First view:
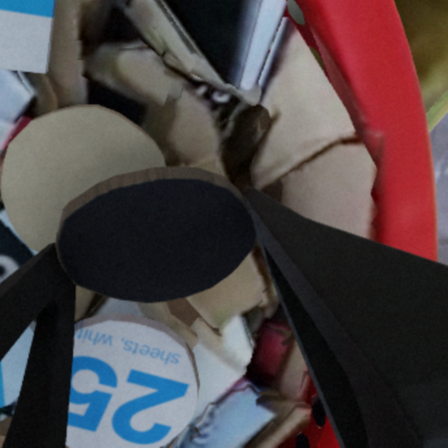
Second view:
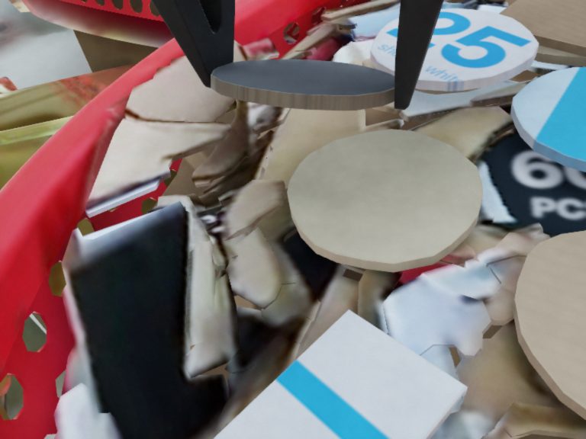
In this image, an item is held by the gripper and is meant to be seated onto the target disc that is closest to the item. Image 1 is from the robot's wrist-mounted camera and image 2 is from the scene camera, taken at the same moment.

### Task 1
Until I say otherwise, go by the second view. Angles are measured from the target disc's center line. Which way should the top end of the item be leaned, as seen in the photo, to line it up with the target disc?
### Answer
Left

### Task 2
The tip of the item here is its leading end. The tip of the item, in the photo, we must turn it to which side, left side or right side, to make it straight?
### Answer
right

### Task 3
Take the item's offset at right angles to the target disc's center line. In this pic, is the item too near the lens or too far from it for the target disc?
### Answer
Too far

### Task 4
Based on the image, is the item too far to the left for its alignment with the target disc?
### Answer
Yes

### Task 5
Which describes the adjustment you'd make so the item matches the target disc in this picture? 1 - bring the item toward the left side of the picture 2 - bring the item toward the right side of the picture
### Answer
2

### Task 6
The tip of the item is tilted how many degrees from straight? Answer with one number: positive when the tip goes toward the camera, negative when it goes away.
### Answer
+19°

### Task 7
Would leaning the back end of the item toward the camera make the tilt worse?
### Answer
No

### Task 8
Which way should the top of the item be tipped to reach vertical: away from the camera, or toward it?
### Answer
toward
